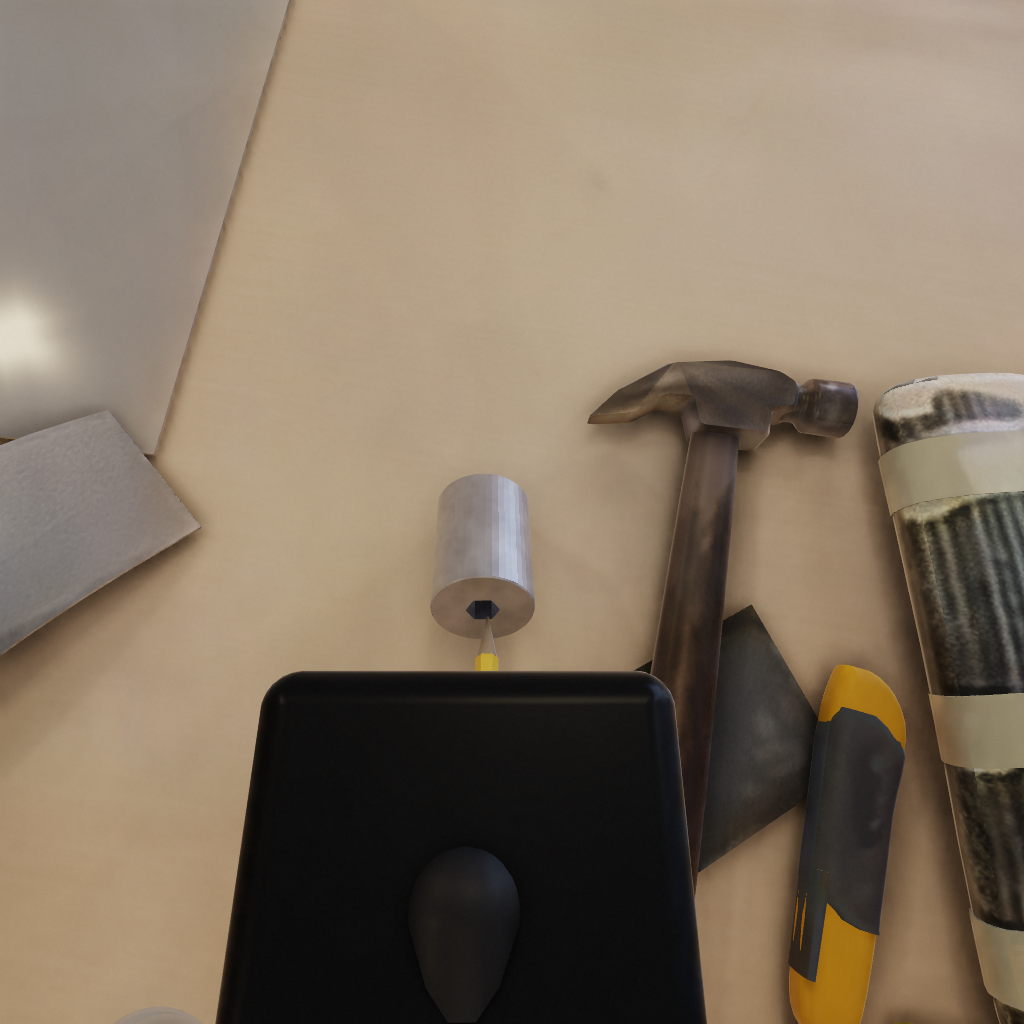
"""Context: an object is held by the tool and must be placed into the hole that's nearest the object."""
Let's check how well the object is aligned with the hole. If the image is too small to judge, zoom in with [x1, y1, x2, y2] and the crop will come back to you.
[430, 570, 540, 680]
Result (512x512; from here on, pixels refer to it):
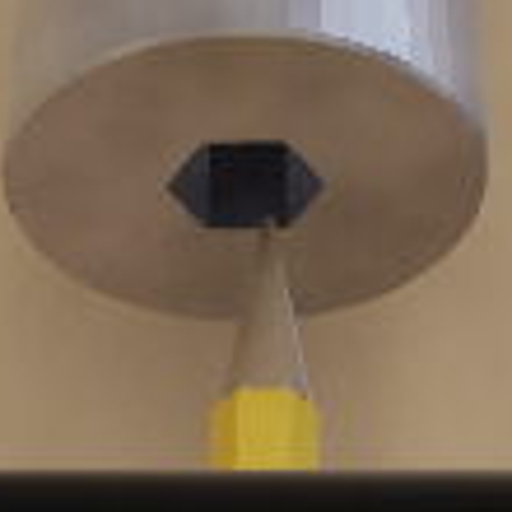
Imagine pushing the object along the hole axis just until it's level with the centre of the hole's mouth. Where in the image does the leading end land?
[267, 183]
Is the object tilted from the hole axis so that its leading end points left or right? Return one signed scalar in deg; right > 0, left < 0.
0.7
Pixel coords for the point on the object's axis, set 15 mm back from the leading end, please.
[265, 397]
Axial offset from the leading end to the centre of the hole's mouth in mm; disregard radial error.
3 mm
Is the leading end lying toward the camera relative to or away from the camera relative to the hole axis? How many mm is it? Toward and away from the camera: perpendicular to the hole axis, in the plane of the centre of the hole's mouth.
0 mm
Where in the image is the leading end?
[267, 219]
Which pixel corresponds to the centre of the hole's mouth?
[245, 186]
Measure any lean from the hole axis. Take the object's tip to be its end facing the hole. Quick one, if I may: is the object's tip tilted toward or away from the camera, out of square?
Toward
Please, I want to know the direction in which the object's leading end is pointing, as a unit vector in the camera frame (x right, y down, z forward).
[-0.01, -0.77, 0.64]
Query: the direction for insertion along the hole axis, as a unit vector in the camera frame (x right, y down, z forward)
[-0.02, -0.71, 0.70]
